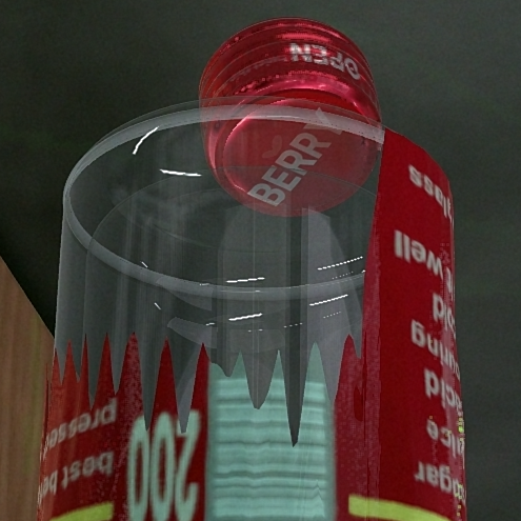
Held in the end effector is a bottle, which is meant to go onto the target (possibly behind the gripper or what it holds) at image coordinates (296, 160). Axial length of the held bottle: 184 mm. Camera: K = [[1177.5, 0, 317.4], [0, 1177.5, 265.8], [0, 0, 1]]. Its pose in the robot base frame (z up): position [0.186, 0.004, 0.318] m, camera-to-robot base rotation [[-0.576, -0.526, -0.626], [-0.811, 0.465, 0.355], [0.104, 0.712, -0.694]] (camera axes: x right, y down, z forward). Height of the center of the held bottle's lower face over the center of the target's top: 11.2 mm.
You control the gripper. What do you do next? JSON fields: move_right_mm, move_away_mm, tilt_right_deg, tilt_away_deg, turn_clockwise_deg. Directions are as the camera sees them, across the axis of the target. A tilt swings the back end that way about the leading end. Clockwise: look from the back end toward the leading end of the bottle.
{"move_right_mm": 6.1, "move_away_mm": 5.4, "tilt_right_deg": 6, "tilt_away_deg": -18, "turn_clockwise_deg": 0}

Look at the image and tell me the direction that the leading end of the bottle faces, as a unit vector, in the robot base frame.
[0.20, -0.25, -0.95]

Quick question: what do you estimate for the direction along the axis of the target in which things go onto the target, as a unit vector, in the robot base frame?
[0.00, 0.00, -1.00]

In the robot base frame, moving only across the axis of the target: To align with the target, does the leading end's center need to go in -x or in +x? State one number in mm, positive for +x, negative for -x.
-8
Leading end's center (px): (258, 188)
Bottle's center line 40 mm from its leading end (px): (253, 461)
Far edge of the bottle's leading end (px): (275, 265)
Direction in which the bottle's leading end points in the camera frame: [-0.01, -0.90, 0.44]
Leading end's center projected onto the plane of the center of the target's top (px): (253, 137)
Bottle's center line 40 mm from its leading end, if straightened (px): (281, 413)
